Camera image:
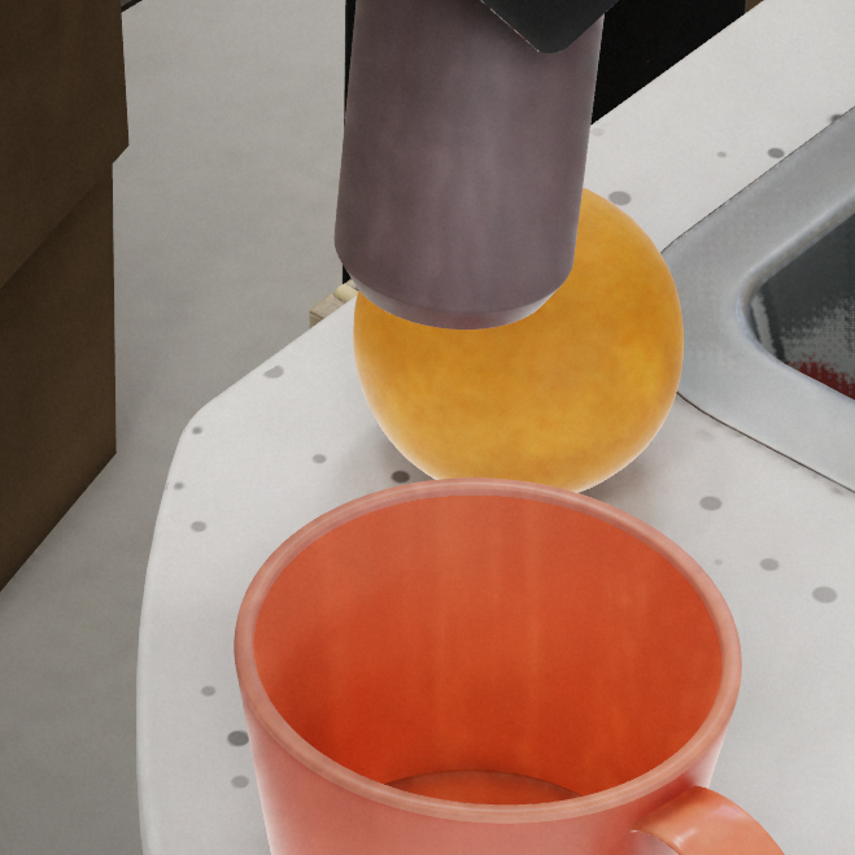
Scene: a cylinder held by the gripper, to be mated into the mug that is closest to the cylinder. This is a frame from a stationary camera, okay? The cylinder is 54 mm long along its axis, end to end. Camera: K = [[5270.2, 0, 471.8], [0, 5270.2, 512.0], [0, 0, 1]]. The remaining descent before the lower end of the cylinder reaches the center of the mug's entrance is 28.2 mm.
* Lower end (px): x=450, y=276
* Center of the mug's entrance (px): x=489, y=643
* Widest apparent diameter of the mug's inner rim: 468 px
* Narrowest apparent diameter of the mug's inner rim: 314 px
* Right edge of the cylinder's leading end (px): x=558, y=286
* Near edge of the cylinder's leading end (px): x=448, y=333
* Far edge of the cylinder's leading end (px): x=453, y=221
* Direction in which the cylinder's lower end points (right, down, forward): [-0.10, 0.82, 0.56]
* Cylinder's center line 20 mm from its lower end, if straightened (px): x=456, y=135
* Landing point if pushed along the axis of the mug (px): x=443, y=465
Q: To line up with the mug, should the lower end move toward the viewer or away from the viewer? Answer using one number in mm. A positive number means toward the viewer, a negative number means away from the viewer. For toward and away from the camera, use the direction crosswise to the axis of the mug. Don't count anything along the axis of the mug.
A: +31.1
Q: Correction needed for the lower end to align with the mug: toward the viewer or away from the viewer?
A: Toward
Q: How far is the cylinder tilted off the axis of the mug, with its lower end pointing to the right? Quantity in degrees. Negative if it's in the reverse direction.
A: -3
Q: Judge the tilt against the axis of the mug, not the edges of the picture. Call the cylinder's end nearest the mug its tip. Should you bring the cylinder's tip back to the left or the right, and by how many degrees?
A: The right, 3°
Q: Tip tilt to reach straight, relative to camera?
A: 6° away from the camera.
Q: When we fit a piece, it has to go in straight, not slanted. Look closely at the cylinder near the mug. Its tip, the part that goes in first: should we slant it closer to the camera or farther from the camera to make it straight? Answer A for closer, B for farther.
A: B
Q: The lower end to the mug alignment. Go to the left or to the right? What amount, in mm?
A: 6.3 mm right
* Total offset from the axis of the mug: 31.7 mm
